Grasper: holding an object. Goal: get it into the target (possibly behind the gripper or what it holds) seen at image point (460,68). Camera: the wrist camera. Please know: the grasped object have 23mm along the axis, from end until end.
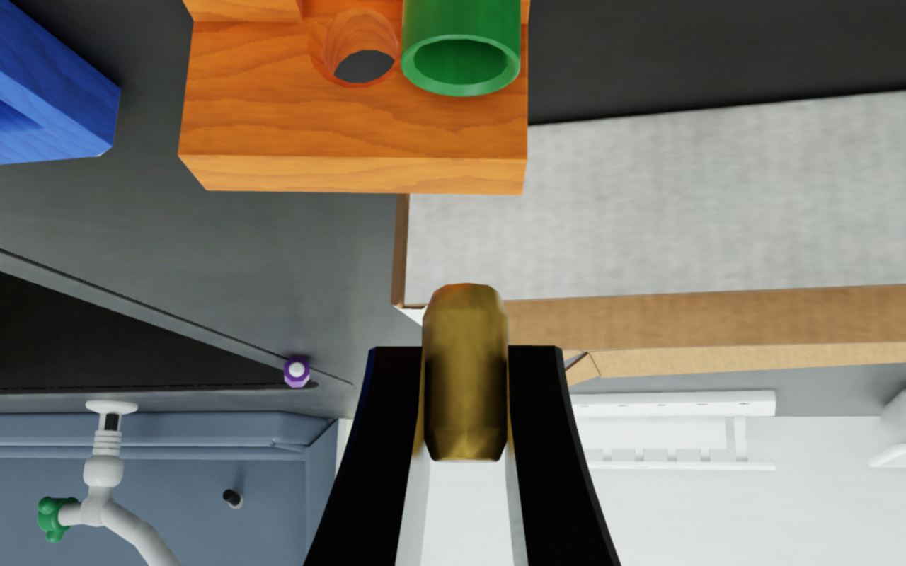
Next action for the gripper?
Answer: Move the object 2 mm left and 2 mm farther from the camera. Then slide it straight in.
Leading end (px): x=466, y=290
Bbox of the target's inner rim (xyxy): [409, 41, 510, 92]
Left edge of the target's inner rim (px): x=408, y=67
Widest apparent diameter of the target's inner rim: 101 px
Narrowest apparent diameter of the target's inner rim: 51 px
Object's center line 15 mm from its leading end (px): x=465, y=399
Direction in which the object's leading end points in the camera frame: [0.01, -0.97, 0.25]
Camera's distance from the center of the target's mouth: 13.1 cm
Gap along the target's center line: 35 mm
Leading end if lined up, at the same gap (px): x=454, y=293
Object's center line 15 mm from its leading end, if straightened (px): x=463, y=399
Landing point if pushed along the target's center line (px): x=471, y=62
